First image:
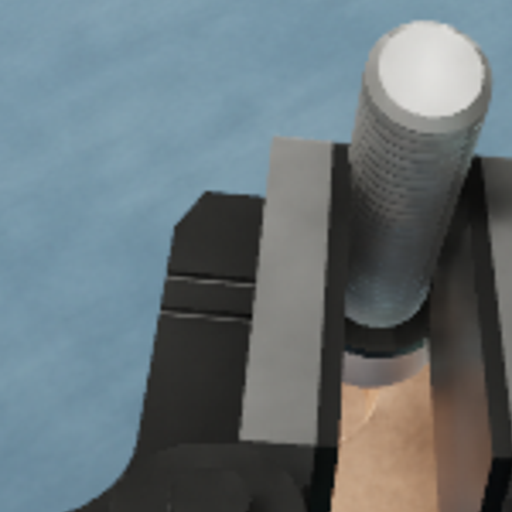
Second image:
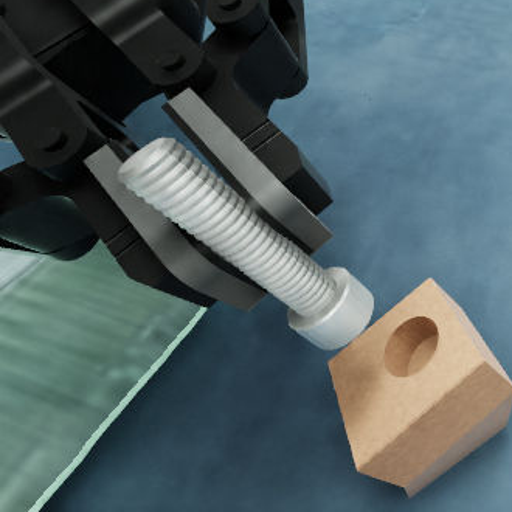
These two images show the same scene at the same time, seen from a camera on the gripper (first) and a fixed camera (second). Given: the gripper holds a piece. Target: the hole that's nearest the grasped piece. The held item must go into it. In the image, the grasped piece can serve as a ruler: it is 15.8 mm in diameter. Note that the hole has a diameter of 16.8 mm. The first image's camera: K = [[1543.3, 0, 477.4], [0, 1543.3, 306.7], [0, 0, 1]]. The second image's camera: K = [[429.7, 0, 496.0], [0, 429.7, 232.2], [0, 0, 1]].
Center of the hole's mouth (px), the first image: x=307, y=377
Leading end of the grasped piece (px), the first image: x=368, y=318
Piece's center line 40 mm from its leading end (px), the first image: x=415, y=132
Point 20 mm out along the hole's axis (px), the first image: x=329, y=315
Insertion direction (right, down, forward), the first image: [-0.21, 0.36, 0.91]
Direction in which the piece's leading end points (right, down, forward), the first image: [-0.16, 0.38, 0.91]
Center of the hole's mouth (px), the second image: x=410, y=345
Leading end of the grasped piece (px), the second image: x=346, y=319
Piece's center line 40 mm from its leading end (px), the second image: x=195, y=198
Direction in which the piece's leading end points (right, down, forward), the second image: [0.39, 0.64, 0.67]
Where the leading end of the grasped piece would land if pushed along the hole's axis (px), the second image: x=399, y=356
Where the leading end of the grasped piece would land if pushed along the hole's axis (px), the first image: x=340, y=383

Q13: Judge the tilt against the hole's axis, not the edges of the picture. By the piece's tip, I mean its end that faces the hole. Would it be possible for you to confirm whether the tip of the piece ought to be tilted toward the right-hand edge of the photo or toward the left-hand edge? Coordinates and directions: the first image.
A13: It ought to be tilted toward the left-hand edge.

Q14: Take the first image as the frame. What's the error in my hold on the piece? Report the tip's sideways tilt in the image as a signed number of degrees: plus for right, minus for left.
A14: 3.2°

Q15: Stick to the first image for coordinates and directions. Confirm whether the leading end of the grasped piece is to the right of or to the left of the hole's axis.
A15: Right

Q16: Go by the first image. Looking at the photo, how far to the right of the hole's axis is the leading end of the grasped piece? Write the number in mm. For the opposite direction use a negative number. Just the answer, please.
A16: +3.8
